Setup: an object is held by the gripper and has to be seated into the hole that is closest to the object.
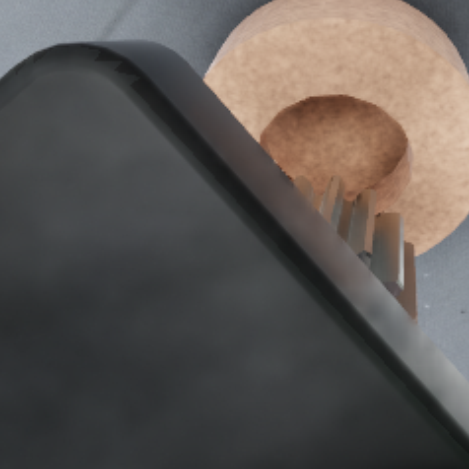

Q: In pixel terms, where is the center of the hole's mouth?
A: [334, 163]
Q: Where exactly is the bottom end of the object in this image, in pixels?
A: [324, 254]
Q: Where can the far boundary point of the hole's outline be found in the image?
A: [329, 223]
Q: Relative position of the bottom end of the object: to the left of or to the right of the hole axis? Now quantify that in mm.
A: left, 0.6 mm
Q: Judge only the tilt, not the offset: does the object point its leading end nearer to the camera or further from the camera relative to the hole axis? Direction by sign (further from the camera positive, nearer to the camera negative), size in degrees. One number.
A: +10
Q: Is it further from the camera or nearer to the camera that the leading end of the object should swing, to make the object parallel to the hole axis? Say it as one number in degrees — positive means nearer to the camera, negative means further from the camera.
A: +10
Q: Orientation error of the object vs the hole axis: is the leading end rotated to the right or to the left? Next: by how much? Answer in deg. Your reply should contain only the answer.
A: right, 5°
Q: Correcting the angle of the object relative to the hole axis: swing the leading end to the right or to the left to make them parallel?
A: left
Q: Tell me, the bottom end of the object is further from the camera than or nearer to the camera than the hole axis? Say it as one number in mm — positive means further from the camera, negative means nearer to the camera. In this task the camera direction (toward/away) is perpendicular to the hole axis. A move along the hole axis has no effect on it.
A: +4.3
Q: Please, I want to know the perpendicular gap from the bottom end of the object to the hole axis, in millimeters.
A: 4.3 mm
